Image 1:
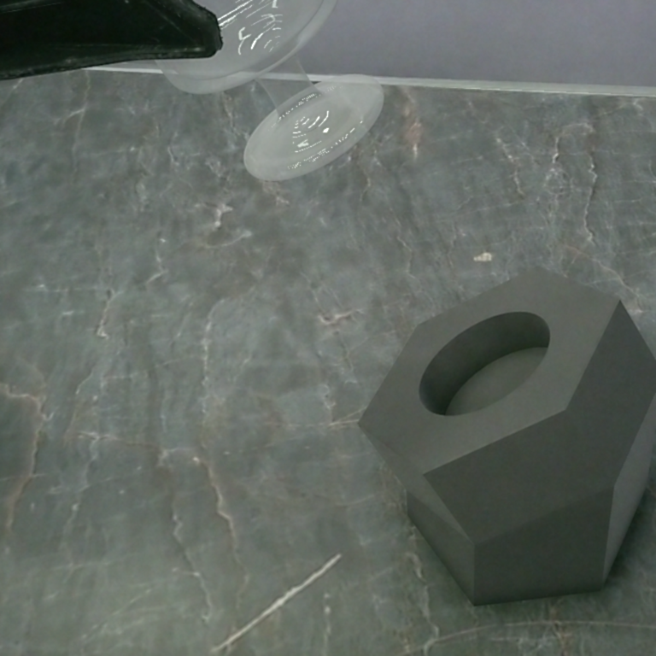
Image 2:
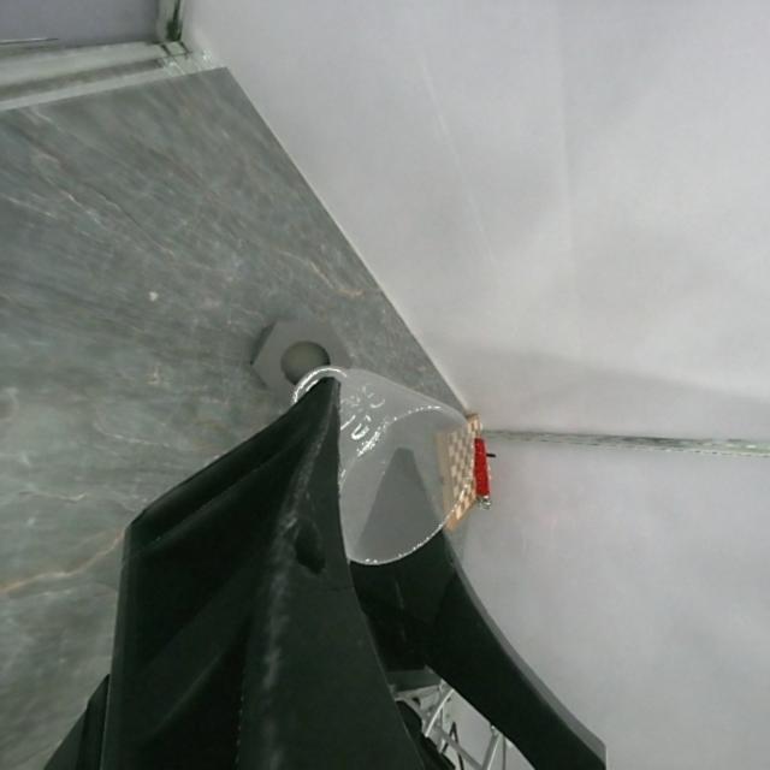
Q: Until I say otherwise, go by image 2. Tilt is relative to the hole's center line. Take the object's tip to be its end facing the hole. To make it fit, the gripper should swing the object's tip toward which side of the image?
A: Right
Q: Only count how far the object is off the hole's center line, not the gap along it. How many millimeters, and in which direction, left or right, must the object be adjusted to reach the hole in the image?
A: 3.7 mm, left
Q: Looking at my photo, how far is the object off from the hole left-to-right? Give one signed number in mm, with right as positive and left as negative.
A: +3.7 mm
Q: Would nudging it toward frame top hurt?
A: No
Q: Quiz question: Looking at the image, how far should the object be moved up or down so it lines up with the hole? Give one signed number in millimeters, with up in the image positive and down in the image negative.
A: +5.2 mm
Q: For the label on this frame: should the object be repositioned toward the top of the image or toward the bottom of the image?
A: Top
